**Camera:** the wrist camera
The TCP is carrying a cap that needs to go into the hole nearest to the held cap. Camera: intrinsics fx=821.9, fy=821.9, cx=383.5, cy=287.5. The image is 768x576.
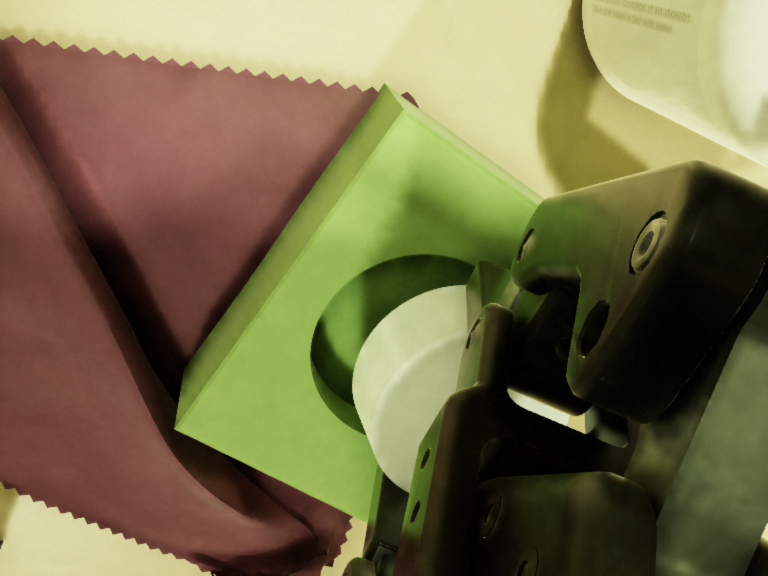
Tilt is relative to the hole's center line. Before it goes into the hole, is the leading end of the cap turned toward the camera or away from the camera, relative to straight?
toward
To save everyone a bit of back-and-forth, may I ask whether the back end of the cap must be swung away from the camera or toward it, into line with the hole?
Toward
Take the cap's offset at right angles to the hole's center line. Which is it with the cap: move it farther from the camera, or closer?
Move it closer to the camera, 5.9 mm.
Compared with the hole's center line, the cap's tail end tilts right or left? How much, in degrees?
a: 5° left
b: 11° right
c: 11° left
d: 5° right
d
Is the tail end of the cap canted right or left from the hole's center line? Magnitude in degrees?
Right, 5°
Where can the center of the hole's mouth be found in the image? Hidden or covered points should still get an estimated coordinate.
(417, 353)
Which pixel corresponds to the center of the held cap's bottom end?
(448, 372)
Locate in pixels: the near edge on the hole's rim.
(381, 262)
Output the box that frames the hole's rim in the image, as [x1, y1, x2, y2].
[310, 254, 520, 442]
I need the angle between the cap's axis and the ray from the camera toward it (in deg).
38°
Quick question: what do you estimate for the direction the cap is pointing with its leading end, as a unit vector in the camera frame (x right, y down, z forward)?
[-0.25, -0.44, 0.86]
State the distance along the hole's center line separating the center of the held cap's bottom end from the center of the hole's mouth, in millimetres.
3.0 mm
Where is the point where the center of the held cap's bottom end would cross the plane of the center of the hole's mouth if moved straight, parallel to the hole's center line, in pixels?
(445, 366)
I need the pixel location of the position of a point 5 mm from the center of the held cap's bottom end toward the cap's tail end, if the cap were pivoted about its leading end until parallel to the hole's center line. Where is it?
(452, 384)
